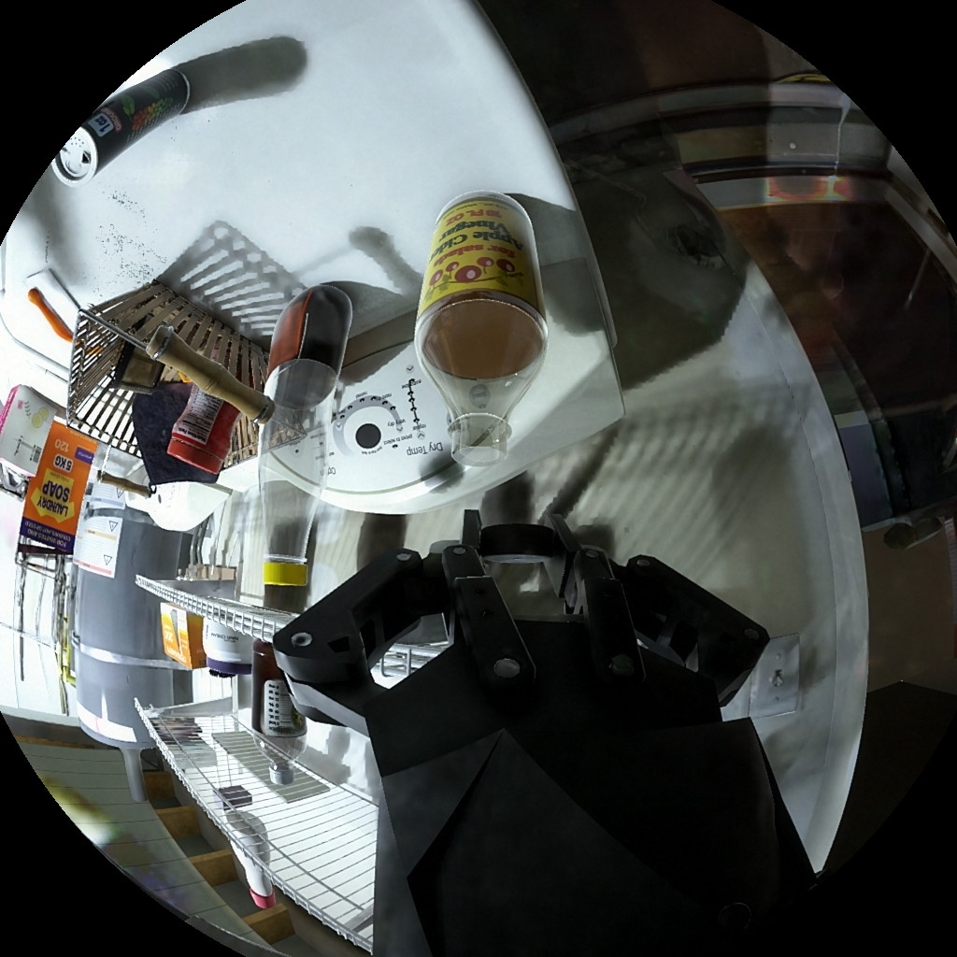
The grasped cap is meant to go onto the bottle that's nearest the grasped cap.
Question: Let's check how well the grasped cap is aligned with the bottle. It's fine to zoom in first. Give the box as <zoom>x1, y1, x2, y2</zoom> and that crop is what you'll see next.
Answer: <zoom>400, 380, 620, 600</zoom>
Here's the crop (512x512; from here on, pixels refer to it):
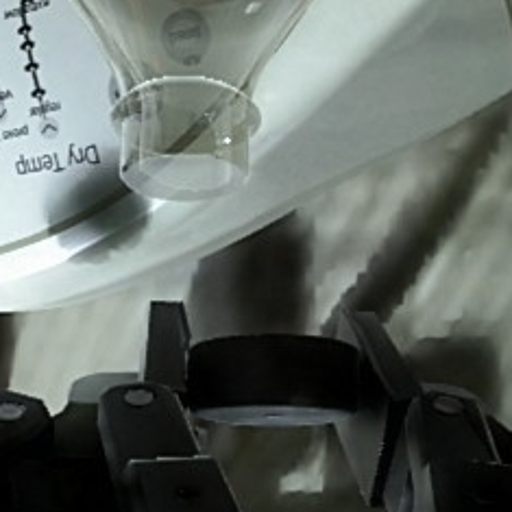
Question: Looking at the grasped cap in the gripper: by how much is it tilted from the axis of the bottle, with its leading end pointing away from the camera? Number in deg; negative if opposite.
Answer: 0
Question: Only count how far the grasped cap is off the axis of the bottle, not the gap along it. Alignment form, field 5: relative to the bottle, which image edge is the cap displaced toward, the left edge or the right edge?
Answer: Right edge
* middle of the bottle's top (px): (184, 179)
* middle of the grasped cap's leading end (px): (273, 351)
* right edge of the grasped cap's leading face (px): (358, 352)
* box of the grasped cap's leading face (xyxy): [188, 332, 358, 367]
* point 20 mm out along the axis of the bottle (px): (183, 281)
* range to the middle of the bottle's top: 16.1 cm
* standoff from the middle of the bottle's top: 33 mm
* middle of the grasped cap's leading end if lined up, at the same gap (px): (181, 350)
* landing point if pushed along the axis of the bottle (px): (270, 181)
